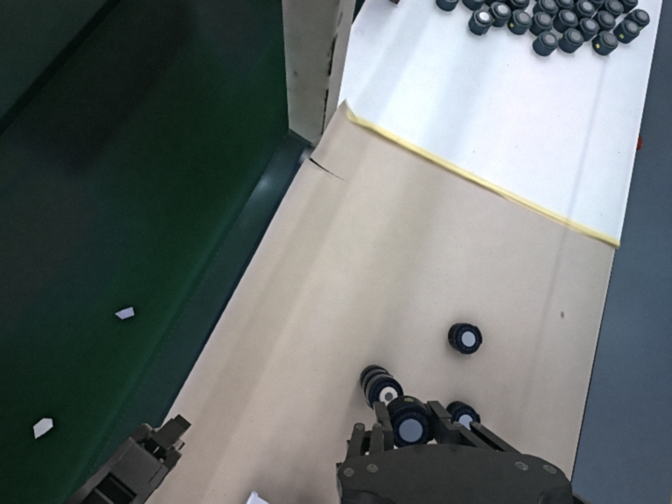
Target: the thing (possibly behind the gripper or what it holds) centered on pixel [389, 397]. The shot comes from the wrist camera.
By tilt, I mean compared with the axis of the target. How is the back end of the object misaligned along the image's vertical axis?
Tilted down
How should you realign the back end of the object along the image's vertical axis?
Tilt it up
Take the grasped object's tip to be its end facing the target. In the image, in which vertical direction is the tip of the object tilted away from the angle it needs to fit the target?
Up
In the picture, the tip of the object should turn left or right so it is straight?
left
